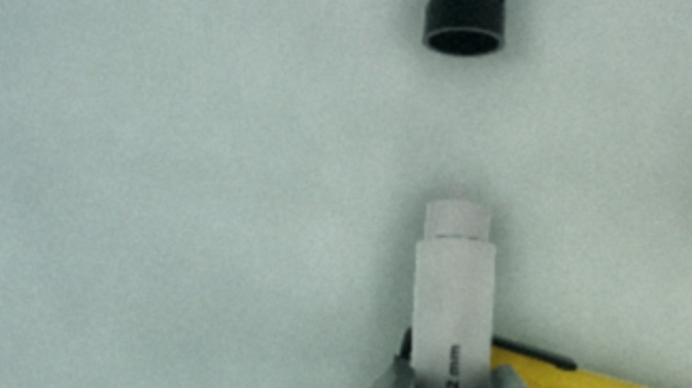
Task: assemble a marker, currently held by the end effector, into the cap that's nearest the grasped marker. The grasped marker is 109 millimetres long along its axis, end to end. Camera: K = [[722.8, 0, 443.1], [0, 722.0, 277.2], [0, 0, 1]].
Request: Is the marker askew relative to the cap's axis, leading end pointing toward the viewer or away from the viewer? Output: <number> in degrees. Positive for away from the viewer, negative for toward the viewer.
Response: +6
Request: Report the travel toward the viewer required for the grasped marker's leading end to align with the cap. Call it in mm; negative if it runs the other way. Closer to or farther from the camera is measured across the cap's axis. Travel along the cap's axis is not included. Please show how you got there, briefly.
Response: Leading end at [460, 181], cap at [463, 43]
Gap along the axis ≈ 26.7 mm
Pushed straight in, it lands at [465, 51]
Its miss has a component of 7.9 px away from the viewer
Scale that way ≈ 1.72 px/mm
Offset = 7.9 / 1.72 = 4.6 mm
Answer: +4.6
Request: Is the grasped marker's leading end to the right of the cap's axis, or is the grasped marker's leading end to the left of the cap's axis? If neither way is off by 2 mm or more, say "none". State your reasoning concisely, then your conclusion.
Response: Leading end at [460, 181], cap at [463, 43]
Gap along the axis ≈ 26.7 mm
Pushed straight in, it lands at [465, 51]
Its miss has a component of 2.4 px to the right
Scale that way ≈ 4.99 px/mm
Offset = 2.4 / 4.99 = 0.5 mm
Answer: none
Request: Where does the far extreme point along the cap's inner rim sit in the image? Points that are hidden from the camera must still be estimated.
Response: [463, 55]
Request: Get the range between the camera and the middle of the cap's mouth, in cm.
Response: 15.0 cm
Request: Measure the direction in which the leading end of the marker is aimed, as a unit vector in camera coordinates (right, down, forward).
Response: [0.05, -0.99, 0.13]
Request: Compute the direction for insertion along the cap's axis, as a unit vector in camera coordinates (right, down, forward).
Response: [0.04, -1.00, 0.03]
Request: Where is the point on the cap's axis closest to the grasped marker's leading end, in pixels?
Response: [458, 177]
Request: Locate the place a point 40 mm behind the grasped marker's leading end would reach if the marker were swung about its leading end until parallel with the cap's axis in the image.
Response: [453, 379]
